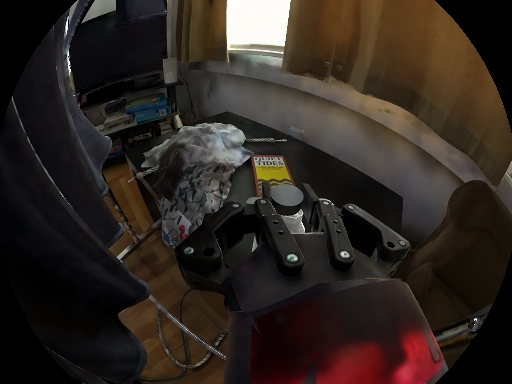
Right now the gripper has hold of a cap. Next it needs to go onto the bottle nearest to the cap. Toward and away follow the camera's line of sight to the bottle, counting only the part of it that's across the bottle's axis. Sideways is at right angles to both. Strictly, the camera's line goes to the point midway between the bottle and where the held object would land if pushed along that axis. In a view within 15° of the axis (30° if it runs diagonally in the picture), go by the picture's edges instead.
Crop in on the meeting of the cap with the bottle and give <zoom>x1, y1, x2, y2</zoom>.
<zoom>240, 150, 340, 250</zoom>
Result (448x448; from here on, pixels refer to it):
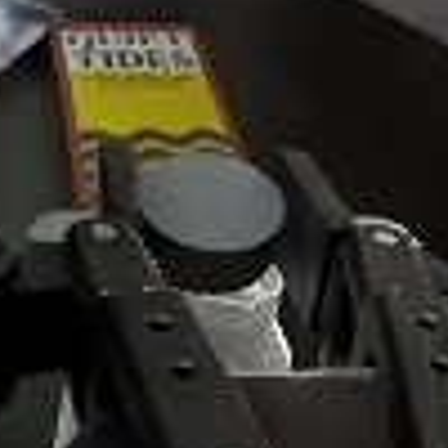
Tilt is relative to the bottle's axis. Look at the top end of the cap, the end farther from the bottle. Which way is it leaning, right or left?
Left
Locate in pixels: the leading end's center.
[203, 242]
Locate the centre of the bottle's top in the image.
[231, 262]
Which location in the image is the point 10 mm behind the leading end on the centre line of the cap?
[209, 206]
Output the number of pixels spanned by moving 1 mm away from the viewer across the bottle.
3.4
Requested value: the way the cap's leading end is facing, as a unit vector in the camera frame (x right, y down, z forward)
[-0.03, 0.77, 0.64]
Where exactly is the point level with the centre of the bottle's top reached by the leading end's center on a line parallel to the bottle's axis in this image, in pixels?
[198, 255]
